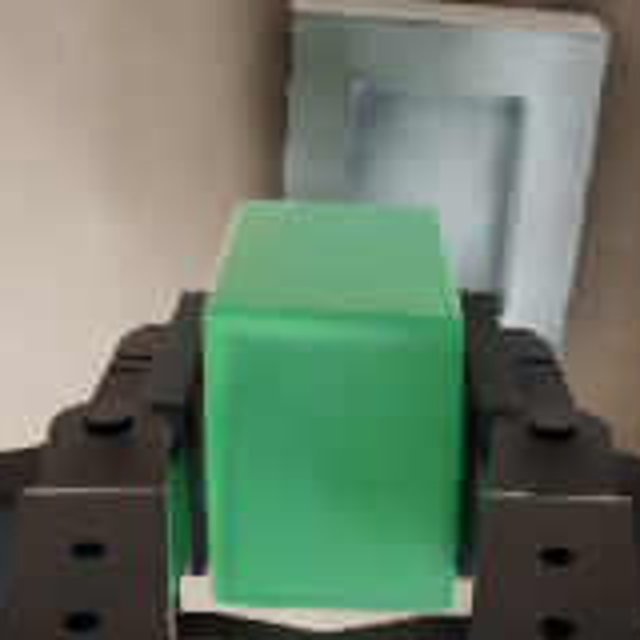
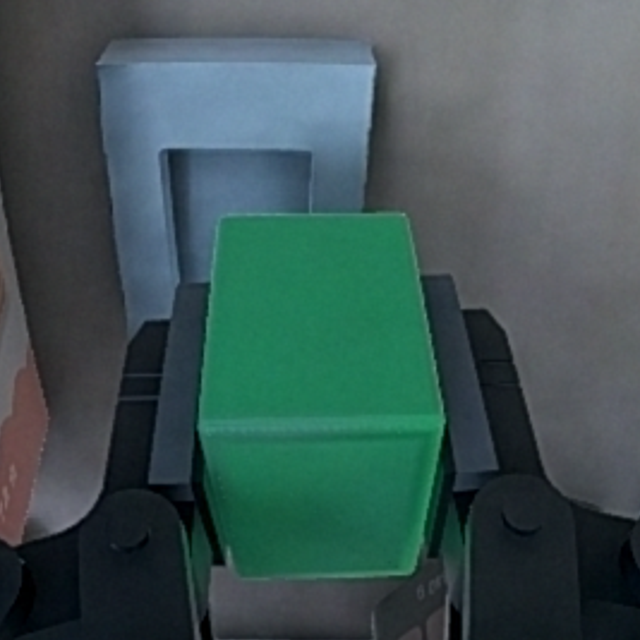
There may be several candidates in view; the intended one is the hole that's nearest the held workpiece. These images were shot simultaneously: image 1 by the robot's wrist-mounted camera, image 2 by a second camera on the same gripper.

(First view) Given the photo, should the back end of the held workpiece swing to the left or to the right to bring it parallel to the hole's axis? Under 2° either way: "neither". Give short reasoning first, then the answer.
Leading end at (338, 332)
30 mm back along its center line: (335, 434)
If it were straight, that would be at (332, 454)
The difference has a component of 3.5 px to the right
At about 8.54 px/mm, that's 3.5 / 8.54 = 0.4 mm
Its back end leans asin(0.4 / 30) = 1° that way, so its leading end points to the left
Final answer: neither

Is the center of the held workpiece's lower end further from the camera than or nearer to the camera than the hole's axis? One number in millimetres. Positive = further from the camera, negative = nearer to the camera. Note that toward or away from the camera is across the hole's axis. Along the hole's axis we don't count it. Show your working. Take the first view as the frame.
The first view: leading end at (338, 332), hole at (432, 205)
The second view: leading end at (313, 305), hole at (237, 237)
Let g be the gap along the axis, d the offset away from the first view's camera, and s the offset to the right in the first view
s ≈ -15.0 mm
In the first view it looks 15.9 mm out along the axis: 0.39 g + 0.91 d + 0.09 s = 15.9
In the second view it looks 9.9 mm out along the axis: 0.55 g - 0.82 d + 0.18 s = 9.9
Solving: g = 31.2 mm, d = 5.6 mm
Final answer: 5.6

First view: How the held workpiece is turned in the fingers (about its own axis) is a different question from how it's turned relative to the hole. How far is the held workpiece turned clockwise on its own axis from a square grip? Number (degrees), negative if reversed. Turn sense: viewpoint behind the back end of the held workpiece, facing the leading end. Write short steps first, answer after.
Across its leading end, its midline runs from (238, 328) to (438, 334)
Square in the fingers, that would run from (238, 330) to (438, 332)
So it's rolled about 1° clockwise
Final answer: 1

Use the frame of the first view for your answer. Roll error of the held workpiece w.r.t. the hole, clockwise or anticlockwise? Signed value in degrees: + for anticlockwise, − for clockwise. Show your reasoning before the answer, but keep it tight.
Across its leading end, its midline runs from (238, 328) to (438, 334)
Matched to the hole, that would run from (238, 324) to (437, 338)
So it's rolled about 3° anticlockwise
Final answer: 3

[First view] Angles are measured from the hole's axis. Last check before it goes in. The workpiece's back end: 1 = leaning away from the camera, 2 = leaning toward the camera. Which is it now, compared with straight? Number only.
2

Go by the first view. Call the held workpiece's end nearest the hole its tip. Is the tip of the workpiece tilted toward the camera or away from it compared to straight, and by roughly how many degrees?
Away from the camera, 5°

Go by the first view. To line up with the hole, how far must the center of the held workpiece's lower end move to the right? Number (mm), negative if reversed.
15.0

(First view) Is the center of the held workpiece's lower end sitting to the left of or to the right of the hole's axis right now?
Left
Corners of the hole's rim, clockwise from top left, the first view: (351, 80), (536, 95), (505, 318), (333, 307)
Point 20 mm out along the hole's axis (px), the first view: (439, 257)
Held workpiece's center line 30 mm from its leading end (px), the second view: (320, 455)
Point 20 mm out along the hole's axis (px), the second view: (231, 298)
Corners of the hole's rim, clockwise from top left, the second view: (158, 148), (314, 149), (306, 316), (172, 315)
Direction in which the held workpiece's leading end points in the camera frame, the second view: [-0.06, -0.73, 0.68]
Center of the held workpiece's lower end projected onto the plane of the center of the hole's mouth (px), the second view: (308, 207)
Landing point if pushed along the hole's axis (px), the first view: (342, 239)
